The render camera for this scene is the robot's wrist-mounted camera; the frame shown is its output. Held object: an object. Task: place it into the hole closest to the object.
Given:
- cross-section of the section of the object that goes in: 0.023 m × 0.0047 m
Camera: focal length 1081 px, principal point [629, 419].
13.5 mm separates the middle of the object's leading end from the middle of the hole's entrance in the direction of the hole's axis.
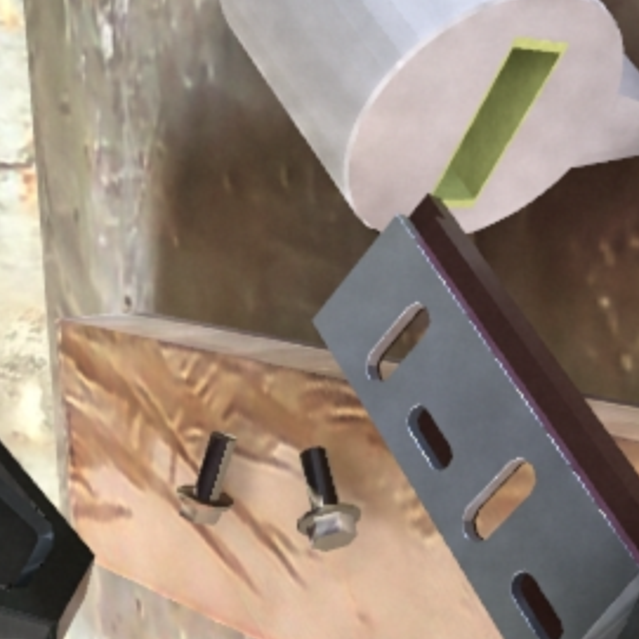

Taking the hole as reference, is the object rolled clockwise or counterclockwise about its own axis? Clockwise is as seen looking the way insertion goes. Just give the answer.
Clockwise
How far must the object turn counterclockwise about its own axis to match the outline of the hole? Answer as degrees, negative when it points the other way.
16
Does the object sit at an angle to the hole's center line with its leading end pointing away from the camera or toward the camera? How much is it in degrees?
Away, 6 deg
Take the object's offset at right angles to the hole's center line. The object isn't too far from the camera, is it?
No, it isn't.
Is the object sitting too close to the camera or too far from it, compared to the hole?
Too close
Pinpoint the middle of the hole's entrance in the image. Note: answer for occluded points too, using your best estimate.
[492, 128]
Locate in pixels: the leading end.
[374, 260]
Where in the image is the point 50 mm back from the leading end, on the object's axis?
[578, 571]
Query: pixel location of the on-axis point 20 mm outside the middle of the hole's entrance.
[568, 229]
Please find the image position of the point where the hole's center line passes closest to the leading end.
[543, 196]
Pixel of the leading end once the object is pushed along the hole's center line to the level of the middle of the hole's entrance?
[325, 185]
